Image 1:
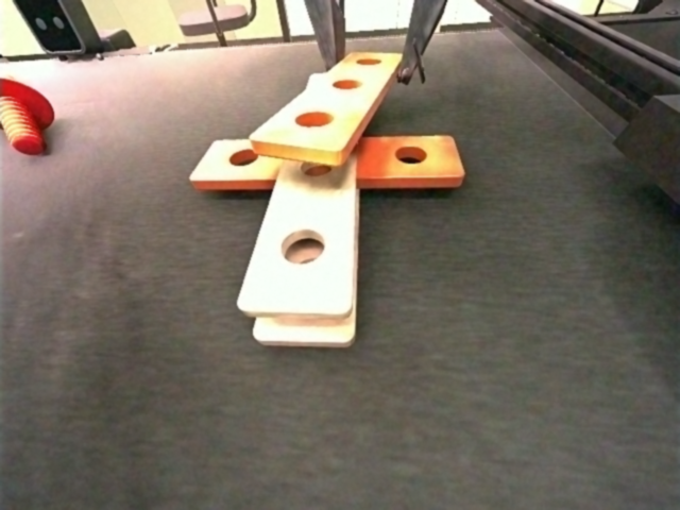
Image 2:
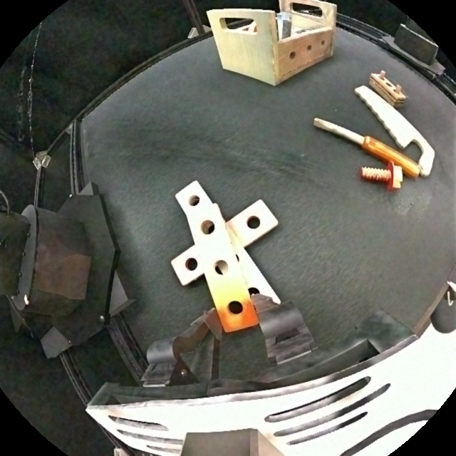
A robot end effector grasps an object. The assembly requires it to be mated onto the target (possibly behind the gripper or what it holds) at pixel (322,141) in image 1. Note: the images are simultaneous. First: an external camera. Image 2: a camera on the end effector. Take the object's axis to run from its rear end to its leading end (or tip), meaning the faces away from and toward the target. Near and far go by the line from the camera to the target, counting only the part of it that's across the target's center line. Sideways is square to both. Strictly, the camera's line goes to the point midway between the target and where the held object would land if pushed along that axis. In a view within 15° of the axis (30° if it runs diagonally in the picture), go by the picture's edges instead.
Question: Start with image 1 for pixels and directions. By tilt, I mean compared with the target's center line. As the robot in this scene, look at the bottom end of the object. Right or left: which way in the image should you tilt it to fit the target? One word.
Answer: right
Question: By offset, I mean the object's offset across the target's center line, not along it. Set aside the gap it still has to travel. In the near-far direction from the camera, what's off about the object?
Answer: It's too far from the camera.
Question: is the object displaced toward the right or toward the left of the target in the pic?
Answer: toward the right
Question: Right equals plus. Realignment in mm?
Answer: -12.4 mm
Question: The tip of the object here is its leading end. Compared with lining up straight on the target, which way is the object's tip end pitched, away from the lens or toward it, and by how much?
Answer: Toward the lens, 4°
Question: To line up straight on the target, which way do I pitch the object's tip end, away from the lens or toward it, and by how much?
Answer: Away from the lens, 4°
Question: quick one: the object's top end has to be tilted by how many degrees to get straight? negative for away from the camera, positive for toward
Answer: +4°
